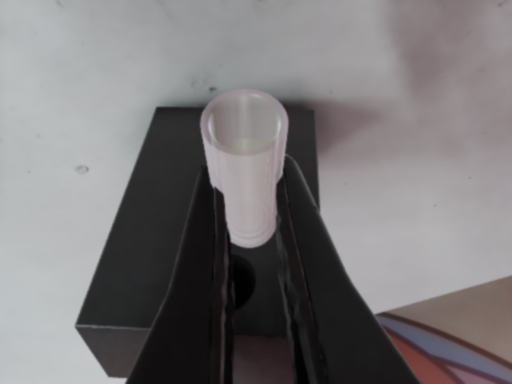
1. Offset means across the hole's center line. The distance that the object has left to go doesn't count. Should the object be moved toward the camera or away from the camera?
toward the camera

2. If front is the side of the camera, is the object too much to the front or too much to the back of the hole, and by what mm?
Too much to the back, 4.0 mm.

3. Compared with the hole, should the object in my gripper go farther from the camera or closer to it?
It should go closer to the camera.

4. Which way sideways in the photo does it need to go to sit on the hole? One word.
left

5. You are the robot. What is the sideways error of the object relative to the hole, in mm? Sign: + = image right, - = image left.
+7.9 mm

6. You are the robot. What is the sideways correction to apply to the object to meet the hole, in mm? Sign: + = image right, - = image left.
-7.9 mm

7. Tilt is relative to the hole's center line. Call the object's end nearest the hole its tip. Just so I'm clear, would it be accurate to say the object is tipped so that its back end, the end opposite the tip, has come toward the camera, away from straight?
Yes

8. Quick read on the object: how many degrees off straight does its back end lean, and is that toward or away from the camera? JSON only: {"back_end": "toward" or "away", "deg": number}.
{"back_end": "toward", "deg": 12}

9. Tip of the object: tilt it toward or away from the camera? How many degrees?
Toward, 12°
